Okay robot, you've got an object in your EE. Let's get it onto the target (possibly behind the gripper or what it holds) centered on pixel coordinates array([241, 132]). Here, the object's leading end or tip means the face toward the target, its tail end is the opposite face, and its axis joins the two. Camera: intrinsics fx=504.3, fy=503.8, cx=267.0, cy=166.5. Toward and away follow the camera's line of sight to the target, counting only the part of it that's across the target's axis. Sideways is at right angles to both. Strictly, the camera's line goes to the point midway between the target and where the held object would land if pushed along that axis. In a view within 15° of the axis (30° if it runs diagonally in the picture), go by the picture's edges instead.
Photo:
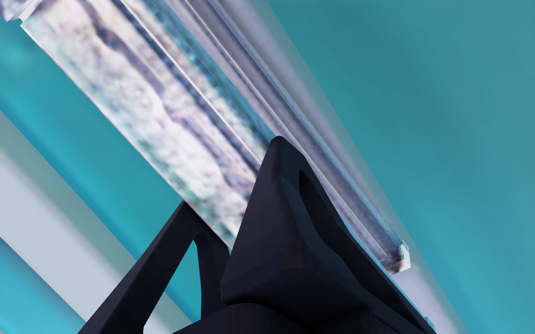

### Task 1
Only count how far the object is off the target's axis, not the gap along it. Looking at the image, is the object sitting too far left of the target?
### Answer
No
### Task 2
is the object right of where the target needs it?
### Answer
yes
